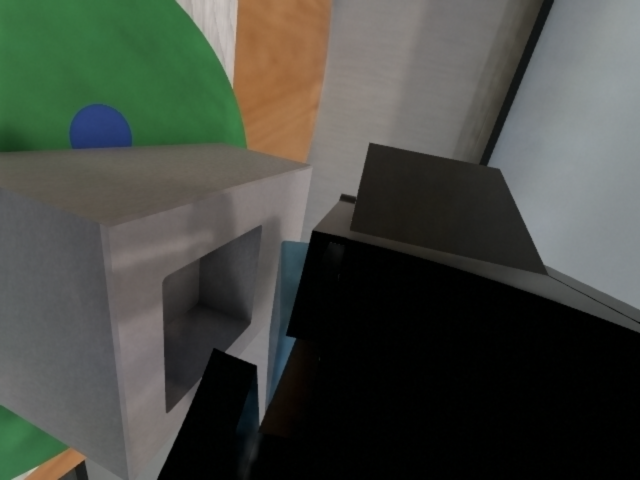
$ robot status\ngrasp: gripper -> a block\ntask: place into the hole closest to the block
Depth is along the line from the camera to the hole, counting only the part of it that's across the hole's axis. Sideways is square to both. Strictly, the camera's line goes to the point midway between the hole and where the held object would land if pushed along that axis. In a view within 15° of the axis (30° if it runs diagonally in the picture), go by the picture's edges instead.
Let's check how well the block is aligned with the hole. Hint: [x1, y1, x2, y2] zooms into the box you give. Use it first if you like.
[80, 160, 390, 470]
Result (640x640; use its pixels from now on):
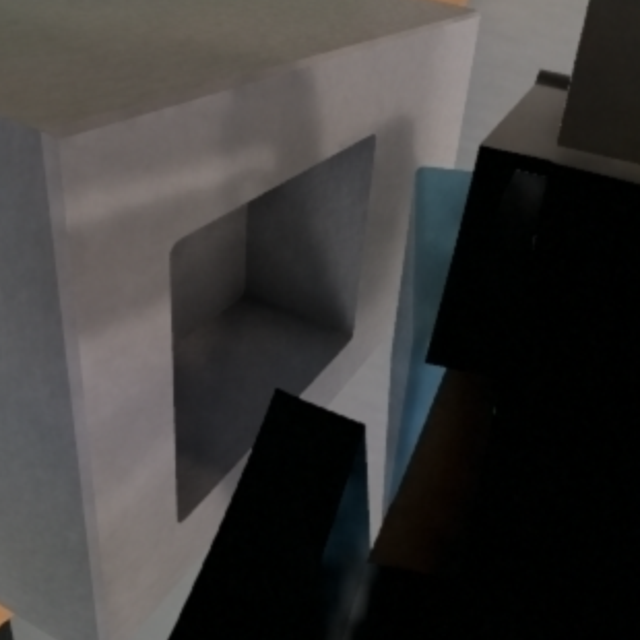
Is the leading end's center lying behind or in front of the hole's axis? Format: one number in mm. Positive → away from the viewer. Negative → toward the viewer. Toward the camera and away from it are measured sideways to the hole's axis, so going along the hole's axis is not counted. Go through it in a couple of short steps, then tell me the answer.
Leading end at [398, 348], hole at [289, 306]
Gap along the axis ≈ 11.7 mm
Pushed straight in, it lands at [305, 310]
Its miss has a component of 16.6 px away from the viewer
Scale that way ≈ 4.06 px/mm
Offset = 16.6 / 4.06 = 4.1 mm
=> 4.1
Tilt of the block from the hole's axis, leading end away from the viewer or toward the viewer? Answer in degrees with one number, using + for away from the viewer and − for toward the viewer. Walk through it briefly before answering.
If it were straight, the block would be seen about 74° from end-on
It's seen about 93° from end-on
Its rear end leans 93 - 74 = 19° away from the viewer, so its leading end points toward the viewer
=> -19
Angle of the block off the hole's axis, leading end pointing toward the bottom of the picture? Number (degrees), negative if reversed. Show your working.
Leading end at [398, 348]
10 mm back along its center line: [490, 353]
If it were straight, that would be at [485, 382]
The difference has a component of 30.1 px toward the top of the picture
At about 9.82 px/mm, that's 30.1 / 9.82 = 3.1 mm
Its rear end leans asin(3.1 / 10) = 18° that way, so its leading end points toward the bottom of the picture
=> 18
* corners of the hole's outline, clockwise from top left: [169, 244], [377, 131], [353, 338], [177, 528]
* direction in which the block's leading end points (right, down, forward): [-0.98, -0.11, -0.18]
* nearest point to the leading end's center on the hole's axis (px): [387, 345]
